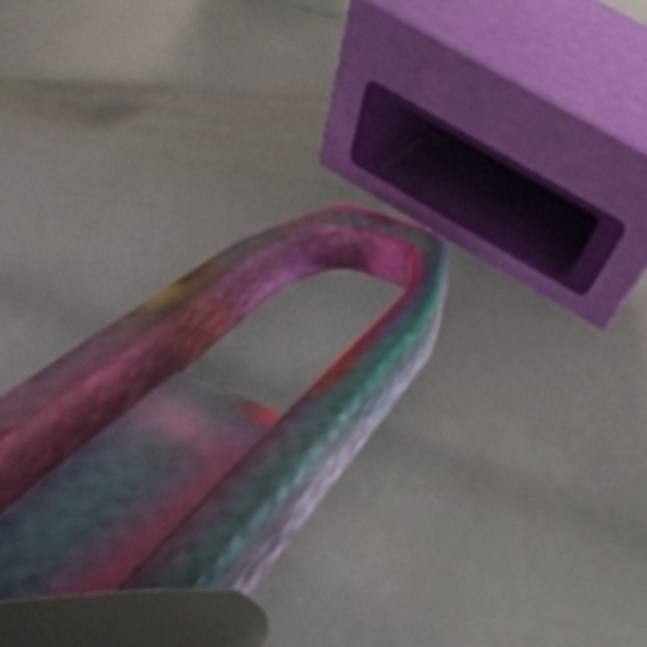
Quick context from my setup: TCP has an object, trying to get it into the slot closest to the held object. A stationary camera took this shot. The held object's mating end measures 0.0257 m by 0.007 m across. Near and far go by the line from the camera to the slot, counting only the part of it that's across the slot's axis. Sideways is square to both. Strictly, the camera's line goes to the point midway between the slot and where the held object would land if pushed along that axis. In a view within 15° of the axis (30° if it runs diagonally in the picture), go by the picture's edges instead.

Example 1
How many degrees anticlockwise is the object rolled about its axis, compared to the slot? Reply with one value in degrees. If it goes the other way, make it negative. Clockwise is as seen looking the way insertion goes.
15

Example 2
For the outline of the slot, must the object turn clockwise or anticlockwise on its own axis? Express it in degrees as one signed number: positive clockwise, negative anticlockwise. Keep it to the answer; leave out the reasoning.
15

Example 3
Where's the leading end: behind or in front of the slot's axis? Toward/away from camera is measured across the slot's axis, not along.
behind

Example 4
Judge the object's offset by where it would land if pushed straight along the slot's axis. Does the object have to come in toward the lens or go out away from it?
in

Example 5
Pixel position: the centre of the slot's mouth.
(478, 190)

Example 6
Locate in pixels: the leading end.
(396, 239)

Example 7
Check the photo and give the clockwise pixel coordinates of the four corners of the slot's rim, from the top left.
(387, 97), (601, 218), (566, 280), (369, 165)

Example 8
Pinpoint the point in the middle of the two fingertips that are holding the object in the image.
(46, 557)

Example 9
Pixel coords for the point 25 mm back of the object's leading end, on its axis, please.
(272, 351)

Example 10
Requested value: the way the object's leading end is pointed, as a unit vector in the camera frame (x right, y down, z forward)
[0.41, -0.53, 0.75]

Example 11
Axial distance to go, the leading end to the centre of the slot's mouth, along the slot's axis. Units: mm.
1.1 mm

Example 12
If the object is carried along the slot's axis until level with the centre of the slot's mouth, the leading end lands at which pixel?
(400, 235)
